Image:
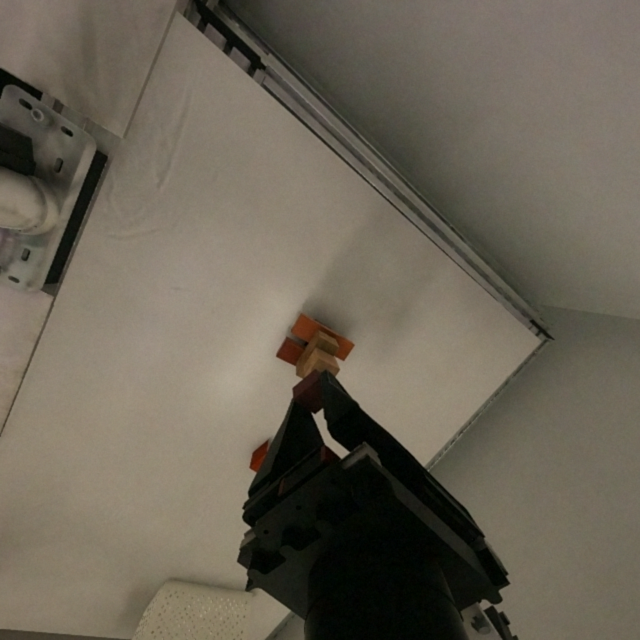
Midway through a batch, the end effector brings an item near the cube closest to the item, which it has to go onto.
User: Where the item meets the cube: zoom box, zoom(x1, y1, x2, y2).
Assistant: zoom(260, 340, 360, 440)
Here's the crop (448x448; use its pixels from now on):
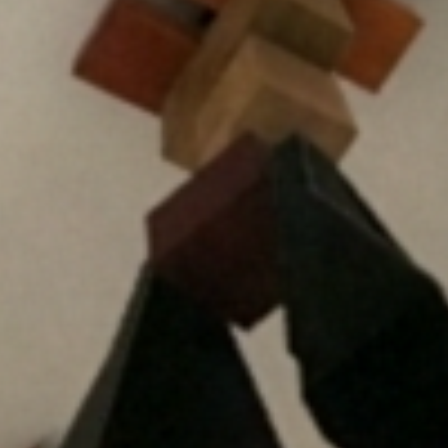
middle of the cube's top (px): (280, 155)
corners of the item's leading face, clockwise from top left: (142, 213), (248, 125), (336, 199), (236, 280)
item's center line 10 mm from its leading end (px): (249, 242)
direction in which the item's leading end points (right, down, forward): [-0.18, -0.39, 0.90]
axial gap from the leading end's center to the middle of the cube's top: 27.7 mm
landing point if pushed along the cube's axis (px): (231, 137)

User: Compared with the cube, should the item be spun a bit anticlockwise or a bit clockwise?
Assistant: anticlockwise

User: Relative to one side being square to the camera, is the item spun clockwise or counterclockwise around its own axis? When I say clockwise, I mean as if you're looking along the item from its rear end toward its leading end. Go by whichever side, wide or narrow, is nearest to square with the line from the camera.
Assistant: counterclockwise

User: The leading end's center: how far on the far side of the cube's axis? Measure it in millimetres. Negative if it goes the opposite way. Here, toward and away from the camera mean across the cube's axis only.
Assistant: -7.8

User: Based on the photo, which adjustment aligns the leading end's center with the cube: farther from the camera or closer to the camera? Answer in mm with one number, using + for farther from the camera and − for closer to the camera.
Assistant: 7.8

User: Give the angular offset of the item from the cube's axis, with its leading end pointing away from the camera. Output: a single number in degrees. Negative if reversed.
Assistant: -8
